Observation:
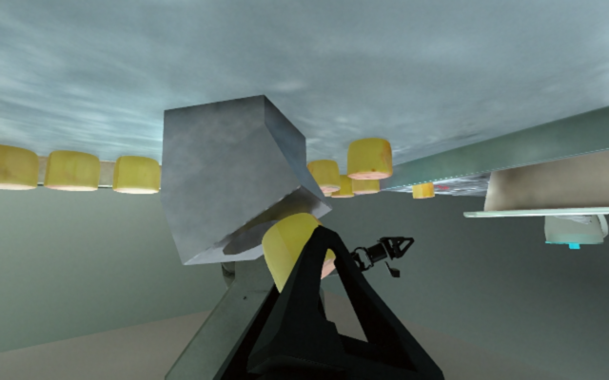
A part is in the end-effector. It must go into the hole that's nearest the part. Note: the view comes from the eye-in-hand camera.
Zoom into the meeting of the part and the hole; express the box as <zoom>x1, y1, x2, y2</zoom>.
<zoom>170, 140, 380, 350</zoom>
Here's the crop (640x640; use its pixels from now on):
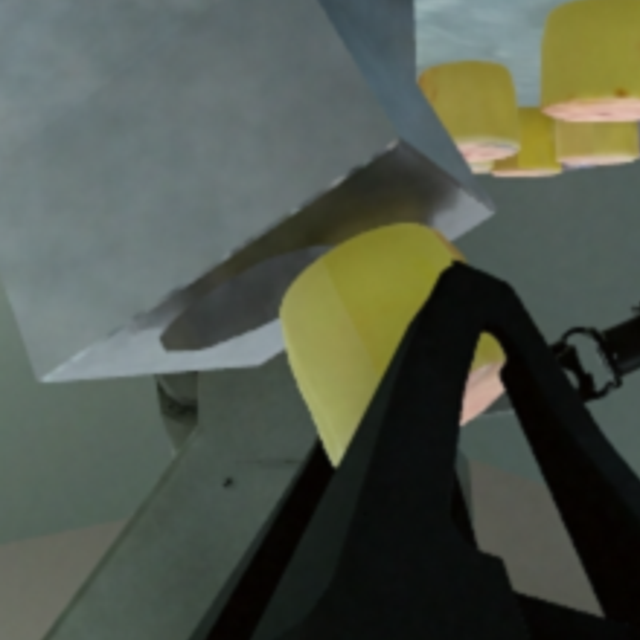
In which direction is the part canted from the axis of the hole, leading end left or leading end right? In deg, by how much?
2° right
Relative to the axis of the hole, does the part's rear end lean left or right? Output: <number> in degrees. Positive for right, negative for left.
-2
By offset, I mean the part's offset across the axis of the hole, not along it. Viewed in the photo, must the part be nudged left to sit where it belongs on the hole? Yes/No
Yes
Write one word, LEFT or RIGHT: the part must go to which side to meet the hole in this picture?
LEFT
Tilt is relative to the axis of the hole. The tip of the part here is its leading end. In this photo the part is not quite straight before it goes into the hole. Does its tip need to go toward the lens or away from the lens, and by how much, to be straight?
Toward the lens, 8°
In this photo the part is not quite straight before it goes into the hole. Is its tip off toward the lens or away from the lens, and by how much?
Away from the lens, 8°
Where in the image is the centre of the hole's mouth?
(257, 300)
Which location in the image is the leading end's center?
(358, 269)
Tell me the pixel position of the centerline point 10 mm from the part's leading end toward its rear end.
(380, 313)
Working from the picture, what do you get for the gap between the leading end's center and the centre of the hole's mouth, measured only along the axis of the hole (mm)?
4.2
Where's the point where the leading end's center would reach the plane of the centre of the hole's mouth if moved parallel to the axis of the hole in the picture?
(348, 251)
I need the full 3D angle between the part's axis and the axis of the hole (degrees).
8
